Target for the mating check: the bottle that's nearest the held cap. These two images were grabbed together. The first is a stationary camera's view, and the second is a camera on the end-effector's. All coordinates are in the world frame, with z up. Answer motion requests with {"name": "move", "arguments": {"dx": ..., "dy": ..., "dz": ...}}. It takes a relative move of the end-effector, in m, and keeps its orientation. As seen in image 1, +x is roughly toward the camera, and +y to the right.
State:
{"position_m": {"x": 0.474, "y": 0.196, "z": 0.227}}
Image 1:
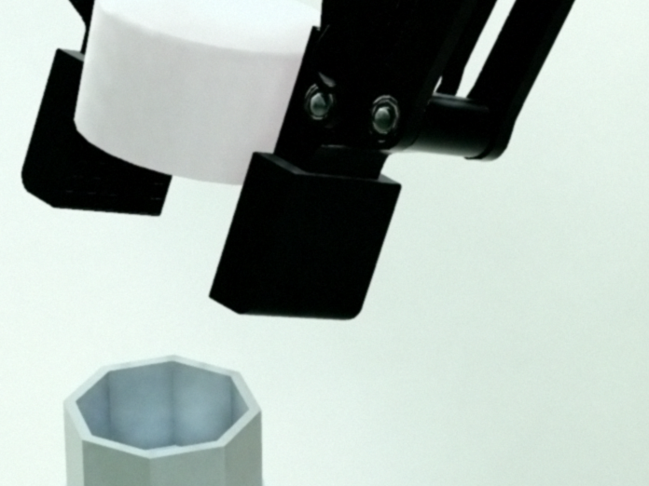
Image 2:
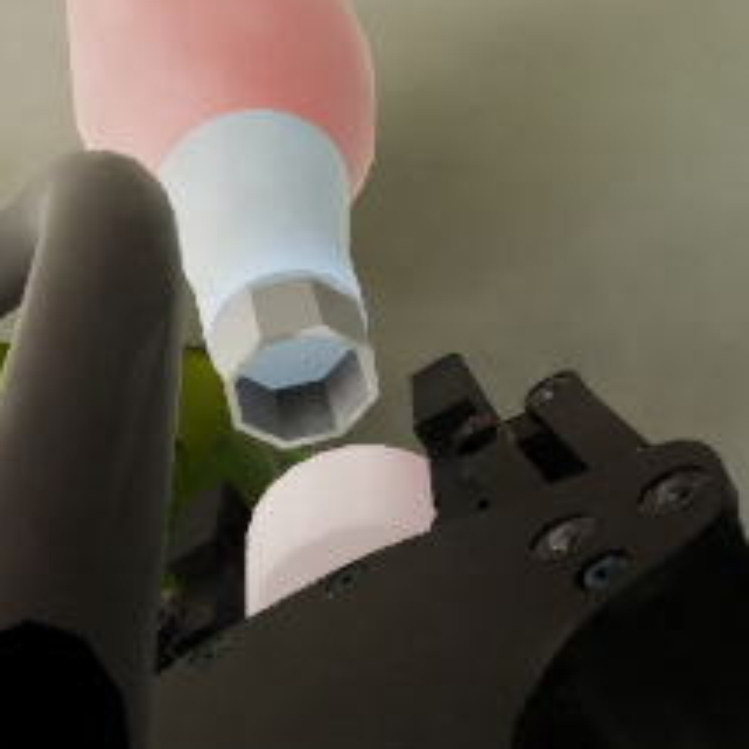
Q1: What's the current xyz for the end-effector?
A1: {"x": 0.474, "y": 0.196, "z": 0.227}
